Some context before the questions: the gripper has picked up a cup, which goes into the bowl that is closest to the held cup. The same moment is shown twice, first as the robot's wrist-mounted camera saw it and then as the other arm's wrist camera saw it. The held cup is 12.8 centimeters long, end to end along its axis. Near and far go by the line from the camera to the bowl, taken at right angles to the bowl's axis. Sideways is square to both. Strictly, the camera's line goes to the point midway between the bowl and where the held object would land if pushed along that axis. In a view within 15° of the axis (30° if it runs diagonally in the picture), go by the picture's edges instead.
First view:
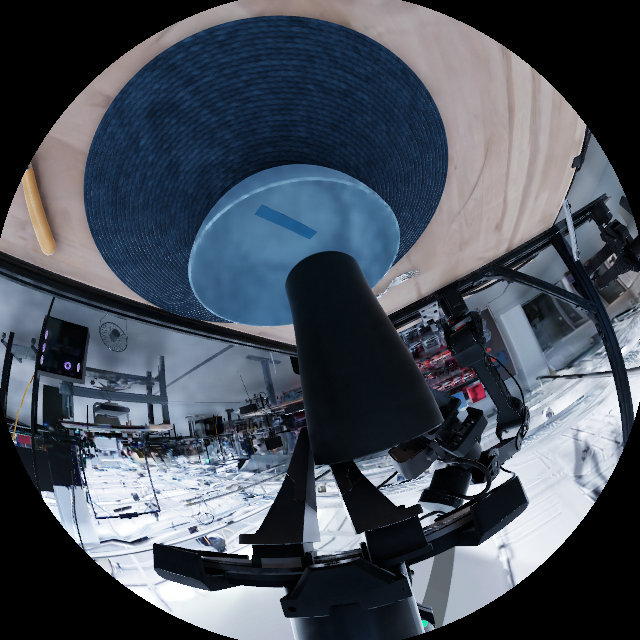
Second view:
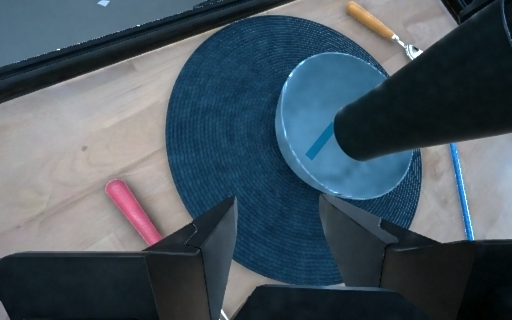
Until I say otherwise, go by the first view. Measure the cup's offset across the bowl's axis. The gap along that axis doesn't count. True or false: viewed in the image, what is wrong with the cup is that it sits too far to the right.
True

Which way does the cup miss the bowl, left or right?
right

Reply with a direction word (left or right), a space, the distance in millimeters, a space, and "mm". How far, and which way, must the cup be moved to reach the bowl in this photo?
left 16.0 mm

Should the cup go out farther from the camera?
No

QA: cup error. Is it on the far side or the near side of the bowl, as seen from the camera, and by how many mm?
Far side, 6.8 mm

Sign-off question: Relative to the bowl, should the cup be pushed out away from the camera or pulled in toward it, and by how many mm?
In toward the camera, 6.8 mm

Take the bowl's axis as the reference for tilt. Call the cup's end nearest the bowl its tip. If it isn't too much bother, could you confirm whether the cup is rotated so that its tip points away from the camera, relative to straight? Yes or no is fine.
Yes

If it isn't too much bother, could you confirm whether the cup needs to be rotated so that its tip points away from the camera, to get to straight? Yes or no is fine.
No
